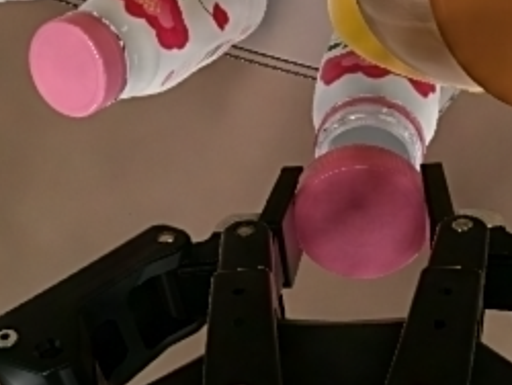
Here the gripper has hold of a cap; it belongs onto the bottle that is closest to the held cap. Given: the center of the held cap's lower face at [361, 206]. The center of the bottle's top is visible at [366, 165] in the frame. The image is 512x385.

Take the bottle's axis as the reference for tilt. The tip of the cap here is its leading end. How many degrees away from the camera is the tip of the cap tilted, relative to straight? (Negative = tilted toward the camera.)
5°
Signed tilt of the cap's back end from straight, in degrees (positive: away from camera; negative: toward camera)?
-5°
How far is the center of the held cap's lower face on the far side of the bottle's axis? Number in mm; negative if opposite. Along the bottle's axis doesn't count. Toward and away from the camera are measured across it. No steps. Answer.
0.4
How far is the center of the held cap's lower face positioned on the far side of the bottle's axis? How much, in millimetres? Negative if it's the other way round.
0.4
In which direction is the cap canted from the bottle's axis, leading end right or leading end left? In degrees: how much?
1 degree left
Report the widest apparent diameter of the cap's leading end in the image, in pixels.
137
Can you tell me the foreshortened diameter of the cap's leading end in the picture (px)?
117
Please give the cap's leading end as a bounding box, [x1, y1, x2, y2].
[293, 144, 430, 261]
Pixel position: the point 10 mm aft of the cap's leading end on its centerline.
[360, 222]
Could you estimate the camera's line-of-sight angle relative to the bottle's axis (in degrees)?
28
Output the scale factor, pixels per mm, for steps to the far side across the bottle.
2.5
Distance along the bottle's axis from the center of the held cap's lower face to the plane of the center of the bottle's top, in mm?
26.2 mm
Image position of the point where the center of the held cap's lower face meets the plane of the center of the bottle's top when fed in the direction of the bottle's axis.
[367, 166]
